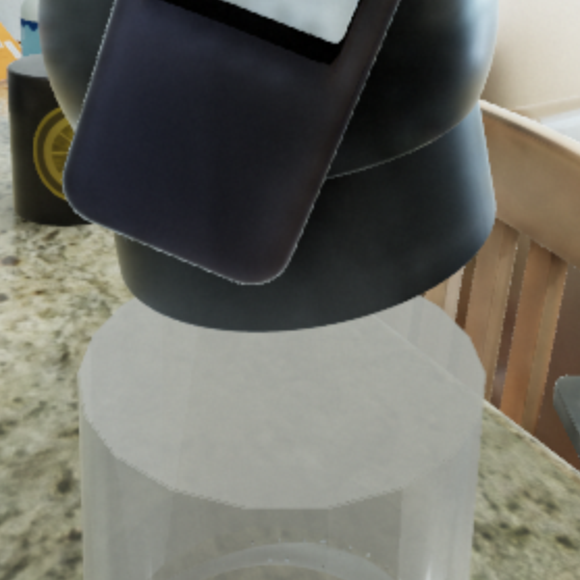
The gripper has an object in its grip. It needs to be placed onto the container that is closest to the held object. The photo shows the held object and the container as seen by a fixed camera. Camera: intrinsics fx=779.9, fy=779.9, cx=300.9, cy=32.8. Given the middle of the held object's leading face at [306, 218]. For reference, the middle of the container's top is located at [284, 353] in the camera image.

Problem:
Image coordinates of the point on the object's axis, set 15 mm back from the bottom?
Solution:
[287, 109]
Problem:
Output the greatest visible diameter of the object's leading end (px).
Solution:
379
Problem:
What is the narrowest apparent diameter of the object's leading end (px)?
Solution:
181
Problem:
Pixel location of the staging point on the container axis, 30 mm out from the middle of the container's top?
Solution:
[291, 78]
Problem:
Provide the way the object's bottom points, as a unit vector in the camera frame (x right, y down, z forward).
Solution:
[0.15, 0.96, 0.24]
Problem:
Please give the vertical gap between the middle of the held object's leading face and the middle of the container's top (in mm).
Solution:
6.6
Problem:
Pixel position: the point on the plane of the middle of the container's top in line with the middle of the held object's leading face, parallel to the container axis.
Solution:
[304, 265]
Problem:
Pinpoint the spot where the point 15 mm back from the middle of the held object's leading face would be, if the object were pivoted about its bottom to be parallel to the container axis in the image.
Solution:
[309, 106]
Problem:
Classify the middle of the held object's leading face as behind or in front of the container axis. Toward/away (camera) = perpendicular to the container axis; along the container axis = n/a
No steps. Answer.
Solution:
behind
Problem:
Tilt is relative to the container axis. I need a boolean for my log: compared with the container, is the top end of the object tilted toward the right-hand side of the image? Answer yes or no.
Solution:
no
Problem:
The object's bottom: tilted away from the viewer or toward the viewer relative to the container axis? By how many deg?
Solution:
3° away
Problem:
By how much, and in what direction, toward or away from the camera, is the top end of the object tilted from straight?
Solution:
3° toward the camera
